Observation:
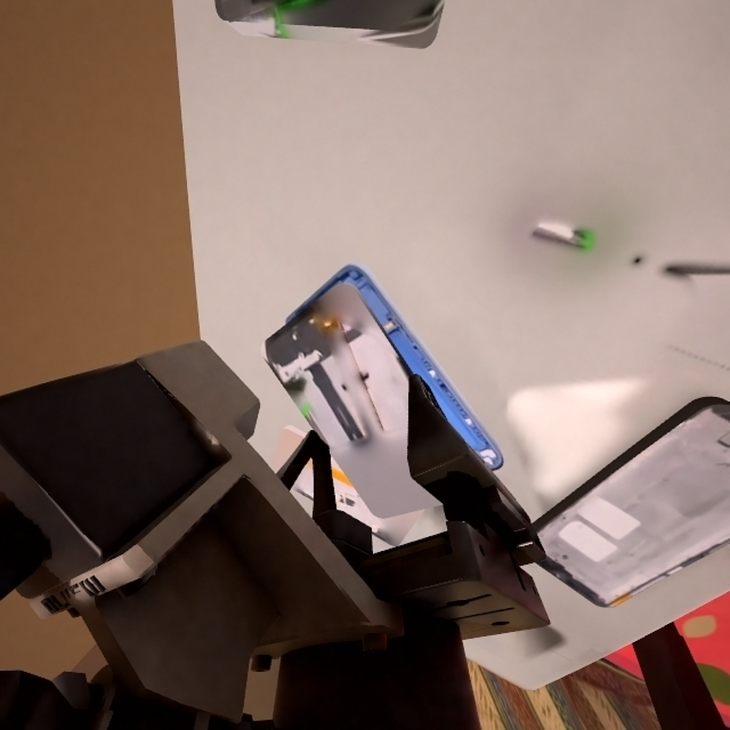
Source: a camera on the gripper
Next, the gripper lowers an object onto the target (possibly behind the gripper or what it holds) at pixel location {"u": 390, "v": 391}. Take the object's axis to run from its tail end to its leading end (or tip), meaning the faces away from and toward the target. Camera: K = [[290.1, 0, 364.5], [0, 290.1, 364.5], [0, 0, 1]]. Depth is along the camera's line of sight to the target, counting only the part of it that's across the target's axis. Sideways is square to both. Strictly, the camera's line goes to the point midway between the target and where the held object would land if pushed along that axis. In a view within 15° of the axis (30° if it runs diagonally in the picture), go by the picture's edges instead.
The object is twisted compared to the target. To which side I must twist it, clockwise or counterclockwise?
Counterclockwise
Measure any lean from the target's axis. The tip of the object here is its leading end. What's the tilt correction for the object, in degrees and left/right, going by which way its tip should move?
4° right
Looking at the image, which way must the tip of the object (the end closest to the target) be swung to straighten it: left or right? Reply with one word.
right
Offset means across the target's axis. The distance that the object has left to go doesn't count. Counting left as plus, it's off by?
4 mm
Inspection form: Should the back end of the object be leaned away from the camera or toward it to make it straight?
The back end should be leaned 10° away from the camera.
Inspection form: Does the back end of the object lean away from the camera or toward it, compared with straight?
The back end leans 10° toward the camera.
